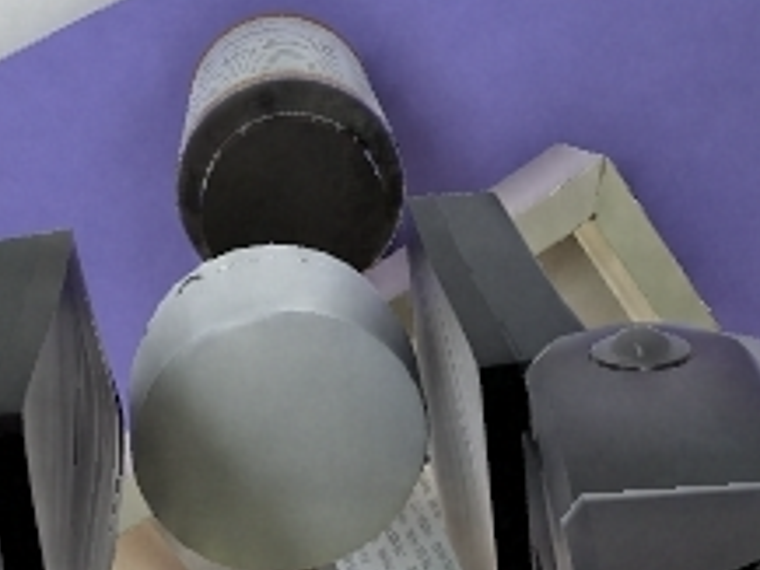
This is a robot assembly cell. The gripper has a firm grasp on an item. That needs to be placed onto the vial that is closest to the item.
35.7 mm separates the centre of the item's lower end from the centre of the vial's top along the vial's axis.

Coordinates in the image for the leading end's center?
[272, 366]

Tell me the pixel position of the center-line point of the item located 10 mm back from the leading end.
[279, 424]

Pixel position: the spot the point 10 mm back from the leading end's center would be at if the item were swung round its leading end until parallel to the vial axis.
[273, 408]

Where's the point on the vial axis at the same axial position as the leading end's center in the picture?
[305, 312]

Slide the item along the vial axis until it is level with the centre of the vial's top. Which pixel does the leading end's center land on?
[267, 254]

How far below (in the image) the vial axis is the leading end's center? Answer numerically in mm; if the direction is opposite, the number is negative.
4.3

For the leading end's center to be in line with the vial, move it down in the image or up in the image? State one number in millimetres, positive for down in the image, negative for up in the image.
-4.3

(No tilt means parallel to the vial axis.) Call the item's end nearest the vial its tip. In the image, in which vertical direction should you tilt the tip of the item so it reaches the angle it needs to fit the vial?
Down
